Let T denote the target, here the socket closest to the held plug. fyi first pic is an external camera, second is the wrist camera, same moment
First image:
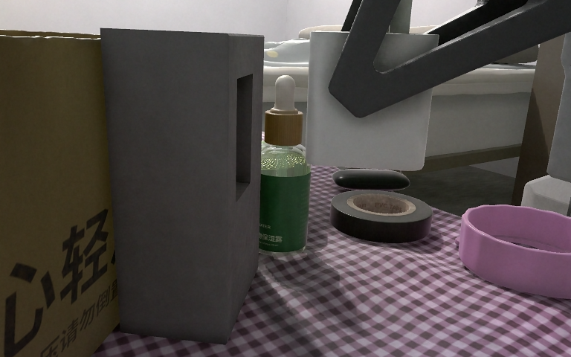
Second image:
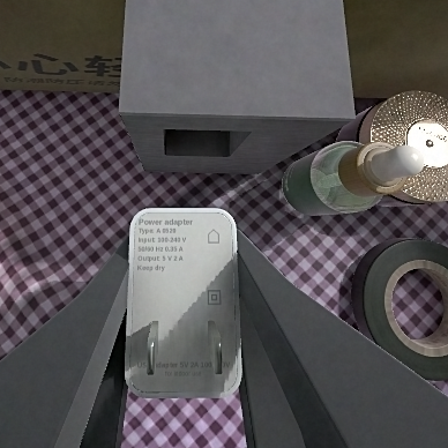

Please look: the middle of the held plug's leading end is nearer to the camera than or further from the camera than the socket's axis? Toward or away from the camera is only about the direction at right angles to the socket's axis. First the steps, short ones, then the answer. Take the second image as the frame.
The second image: leading end at [181, 212], socket at [201, 145]
The first image: leading end at [308, 96], socket at [244, 136]
Let g be the gap along the axis, d the offset away from the second image's camera, and s the offset to the right in the second image
s ≈ -6.3 mm
In the second image it looks 20.1 mm out along the axis: 0.98 g + 0.21 d = 20.1
In the first image it looks -15.4 mm across the axis (down is positive): 0.96 d - 0.26 s = -15.4
Solving: g = 24.3 mm, d = -17.7 mm
Answer: Nearer

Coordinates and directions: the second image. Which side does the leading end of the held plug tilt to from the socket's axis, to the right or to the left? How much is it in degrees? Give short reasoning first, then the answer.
Leading end at [181, 212]
30 mm back along its center line: [182, 322]
If it were straight, that would be at [180, 321]
The difference has a component of 2.1 px to the right
At about 3.57 px/mm, that's 2.1 / 3.57 = 0.6 mm
Its rear end leans asin(0.6 / 30) = 1° that way, so its leading end points to the left
Answer: Left, 1 degree

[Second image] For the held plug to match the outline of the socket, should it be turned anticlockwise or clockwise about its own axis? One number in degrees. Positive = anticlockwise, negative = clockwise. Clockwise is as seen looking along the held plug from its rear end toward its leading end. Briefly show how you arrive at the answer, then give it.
Across its leading end, its midline runs from [143, 212] to [220, 212]
Matched to the socket, that would run from [143, 212] to [219, 212]
So it's rolled about 1° anticlockwise
Answer: -1

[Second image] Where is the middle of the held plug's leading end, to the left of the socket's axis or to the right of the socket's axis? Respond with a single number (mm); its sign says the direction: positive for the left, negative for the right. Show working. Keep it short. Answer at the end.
Leading end at [181, 212], socket at [201, 145]
Gap along the axis ≈ 24.3 mm
Pushed straight in, it lands at [183, 133]
Its miss has a component of 18.4 px to the left
Scale that way ≈ 2.93 px/mm
Offset = 18.4 / 2.93 = 6.3 mm
Answer: 6.3

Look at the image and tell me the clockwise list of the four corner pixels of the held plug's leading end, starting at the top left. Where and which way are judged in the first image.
[309, 31], [313, 30], [308, 148], [304, 165]

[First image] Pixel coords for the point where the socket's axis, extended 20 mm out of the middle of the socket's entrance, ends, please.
[296, 139]

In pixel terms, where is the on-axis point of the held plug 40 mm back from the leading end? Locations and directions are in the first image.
[425, 101]

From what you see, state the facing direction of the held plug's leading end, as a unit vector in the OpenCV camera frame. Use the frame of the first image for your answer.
[-0.99, -0.06, 0.10]

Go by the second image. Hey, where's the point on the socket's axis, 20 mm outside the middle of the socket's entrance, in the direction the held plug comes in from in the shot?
[201, 201]

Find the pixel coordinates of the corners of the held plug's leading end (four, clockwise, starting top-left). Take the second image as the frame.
[136, 207], [229, 207], [213, 214], [148, 214]

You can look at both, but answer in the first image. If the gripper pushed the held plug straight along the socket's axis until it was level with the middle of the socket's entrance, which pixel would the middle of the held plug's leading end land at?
[240, 92]
